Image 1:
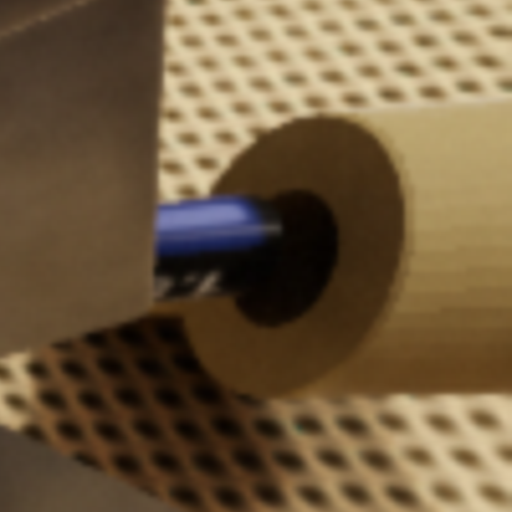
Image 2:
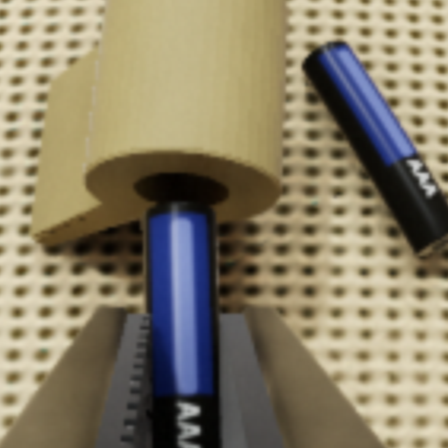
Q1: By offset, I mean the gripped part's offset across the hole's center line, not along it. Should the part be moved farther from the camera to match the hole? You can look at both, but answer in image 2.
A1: Yes
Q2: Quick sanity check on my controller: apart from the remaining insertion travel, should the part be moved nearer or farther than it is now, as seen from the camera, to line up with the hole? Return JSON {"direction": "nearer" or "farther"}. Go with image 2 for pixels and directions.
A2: {"direction": "farther"}
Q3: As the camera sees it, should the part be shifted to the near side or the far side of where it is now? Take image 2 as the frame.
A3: the far side
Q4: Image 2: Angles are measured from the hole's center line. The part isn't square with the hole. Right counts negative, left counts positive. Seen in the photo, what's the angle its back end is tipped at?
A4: -6°
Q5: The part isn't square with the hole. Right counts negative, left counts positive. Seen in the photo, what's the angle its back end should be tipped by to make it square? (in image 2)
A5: 6°
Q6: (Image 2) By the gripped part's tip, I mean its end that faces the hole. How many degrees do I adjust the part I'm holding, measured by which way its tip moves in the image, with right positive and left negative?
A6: 6°
